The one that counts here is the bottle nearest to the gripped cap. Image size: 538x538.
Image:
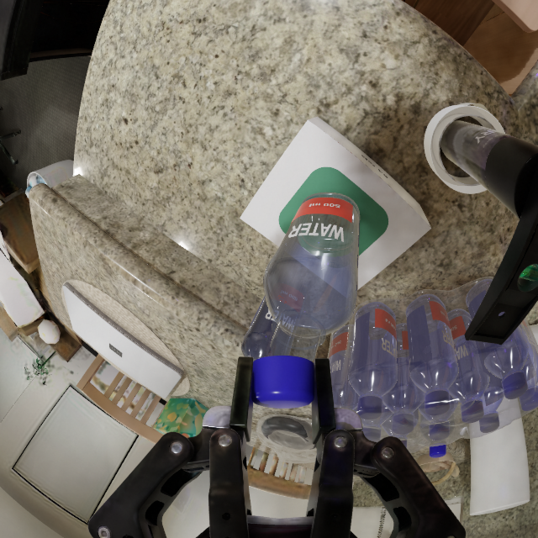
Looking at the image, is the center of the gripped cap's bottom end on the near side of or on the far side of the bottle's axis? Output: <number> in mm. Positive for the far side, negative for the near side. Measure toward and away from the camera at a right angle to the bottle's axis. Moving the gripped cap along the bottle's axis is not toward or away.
-4
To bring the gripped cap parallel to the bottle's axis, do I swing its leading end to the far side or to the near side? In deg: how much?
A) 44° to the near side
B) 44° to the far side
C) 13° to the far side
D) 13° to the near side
C
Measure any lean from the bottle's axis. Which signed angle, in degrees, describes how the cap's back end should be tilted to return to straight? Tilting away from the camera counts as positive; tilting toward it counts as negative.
-13°
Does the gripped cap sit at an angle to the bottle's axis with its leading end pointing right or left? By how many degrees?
16° left
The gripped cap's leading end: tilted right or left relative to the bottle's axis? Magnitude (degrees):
16° left
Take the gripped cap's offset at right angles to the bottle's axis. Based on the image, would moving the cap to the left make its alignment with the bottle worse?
Yes
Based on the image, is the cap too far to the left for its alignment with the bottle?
Yes
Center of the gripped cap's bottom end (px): [282, 365]
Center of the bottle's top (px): [291, 351]
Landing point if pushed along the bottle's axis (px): [289, 346]
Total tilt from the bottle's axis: 21°
